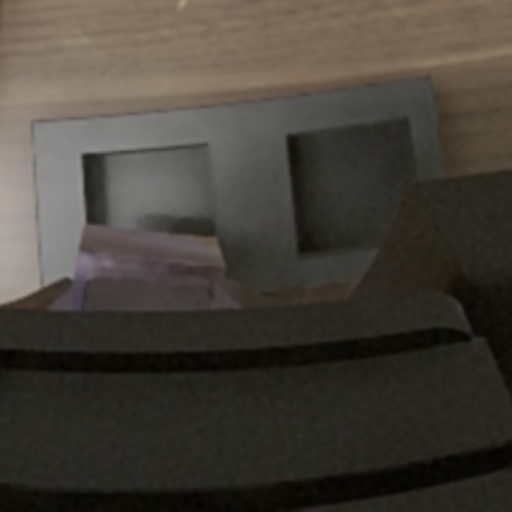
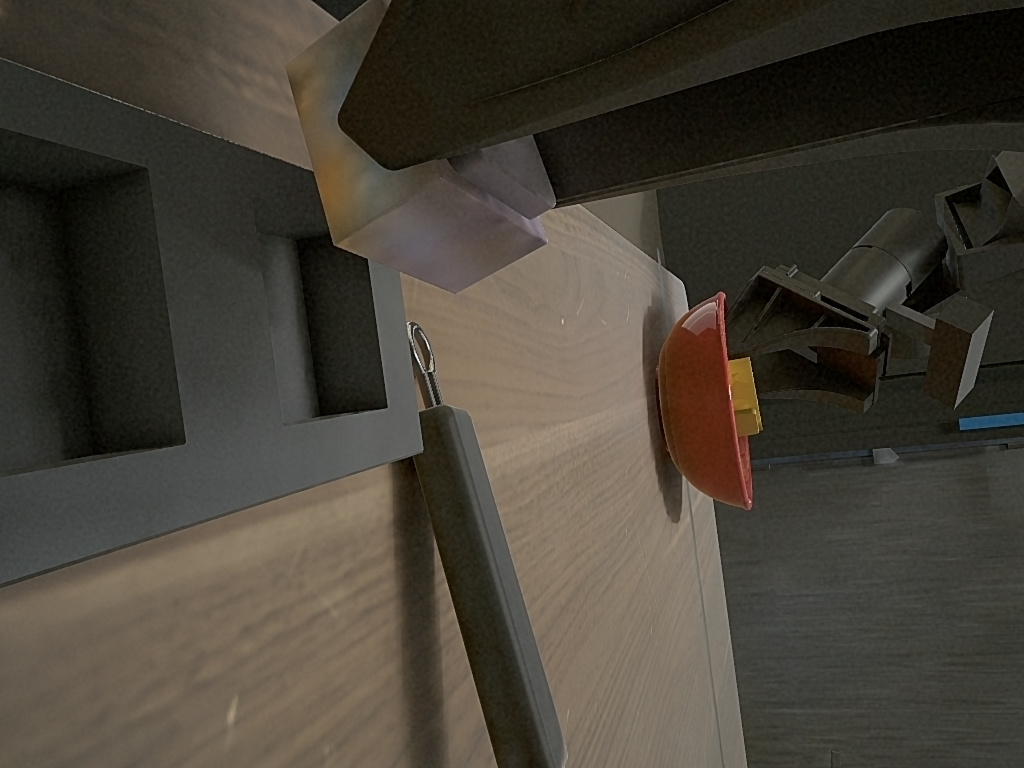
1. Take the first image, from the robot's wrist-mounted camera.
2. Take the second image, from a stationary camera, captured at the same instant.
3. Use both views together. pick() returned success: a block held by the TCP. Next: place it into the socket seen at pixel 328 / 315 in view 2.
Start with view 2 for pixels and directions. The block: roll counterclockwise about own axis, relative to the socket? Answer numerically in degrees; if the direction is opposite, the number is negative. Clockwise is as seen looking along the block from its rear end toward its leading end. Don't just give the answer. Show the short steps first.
Across its leading end, its midline runs from (351, 107) to (400, 273)
Matched to the socket, that would run from (338, 100) to (413, 276)
So it's rolled about 13° clockwise
So: -13
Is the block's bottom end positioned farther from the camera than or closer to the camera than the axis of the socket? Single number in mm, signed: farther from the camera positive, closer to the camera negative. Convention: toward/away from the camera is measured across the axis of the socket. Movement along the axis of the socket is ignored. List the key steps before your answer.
Leading end at (375, 187), socket at (328, 315)
Gap along the axis ≈ 10.6 mm
Pushed straight in, it lands at (318, 200)
Its miss has a component of 16.8 px farther from the camera
Scale that way ≈ 3.04 px/mm
Offset = 16.8 / 3.04 = 5.5 mm
So: 5.5
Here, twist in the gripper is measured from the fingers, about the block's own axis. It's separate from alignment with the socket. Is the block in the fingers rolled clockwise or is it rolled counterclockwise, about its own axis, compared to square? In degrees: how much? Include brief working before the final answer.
Across its leading end, its midline runs from (351, 107) to (400, 273)
Square in the fingers, that would run from (343, 103) to (408, 275)
So it's rolled about 7° clockwise
So: 7 degrees clockwise
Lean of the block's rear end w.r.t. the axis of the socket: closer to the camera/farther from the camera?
Closer
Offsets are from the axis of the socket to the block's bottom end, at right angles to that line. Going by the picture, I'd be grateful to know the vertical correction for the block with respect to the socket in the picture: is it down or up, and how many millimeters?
Down, 18.5 mm
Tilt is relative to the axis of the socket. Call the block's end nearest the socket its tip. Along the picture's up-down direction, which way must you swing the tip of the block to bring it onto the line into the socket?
Upward
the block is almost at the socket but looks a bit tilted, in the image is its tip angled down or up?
its tip is angled down.
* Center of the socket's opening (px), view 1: (148, 211)
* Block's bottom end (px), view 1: (142, 289)
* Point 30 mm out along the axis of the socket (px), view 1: (133, 216)
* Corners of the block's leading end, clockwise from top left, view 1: (84, 222), (216, 237), (196, 349), (70, 336)
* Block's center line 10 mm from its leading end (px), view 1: (142, 307)
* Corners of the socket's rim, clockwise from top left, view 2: (251, 196), (363, 226), (388, 408), (283, 426)
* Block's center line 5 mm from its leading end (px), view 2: (399, 172)
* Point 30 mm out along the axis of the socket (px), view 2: (499, 285)
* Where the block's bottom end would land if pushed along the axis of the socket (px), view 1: (147, 283)
